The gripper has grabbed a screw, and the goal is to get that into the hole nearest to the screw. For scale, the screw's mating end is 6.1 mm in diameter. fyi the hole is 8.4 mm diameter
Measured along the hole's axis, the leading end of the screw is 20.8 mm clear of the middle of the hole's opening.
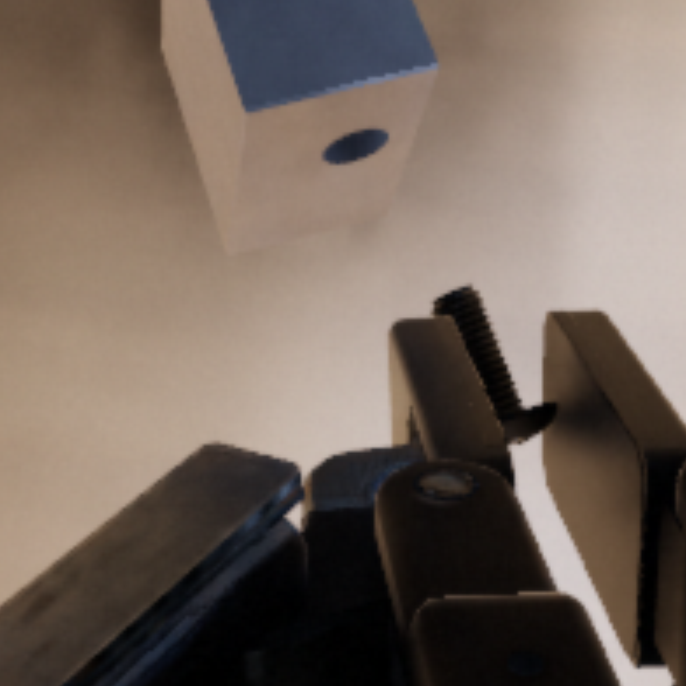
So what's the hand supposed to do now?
Tilt the screw's tail end 8.6° toward the camera, pivoting on its leading end. Shift the screw 5 mm left and 2 mm toward the camera. Then guide it straight in.
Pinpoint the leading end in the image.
(451, 292)
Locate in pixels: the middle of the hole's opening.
(355, 146)
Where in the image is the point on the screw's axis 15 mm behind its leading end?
(498, 416)
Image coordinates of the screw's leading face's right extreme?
(476, 283)
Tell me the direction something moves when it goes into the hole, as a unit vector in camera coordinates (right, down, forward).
[-0.26, -0.85, 0.45]
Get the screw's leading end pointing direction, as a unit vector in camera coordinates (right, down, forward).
[-0.30, -0.90, 0.31]
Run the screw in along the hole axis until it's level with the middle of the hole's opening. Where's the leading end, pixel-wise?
(392, 140)
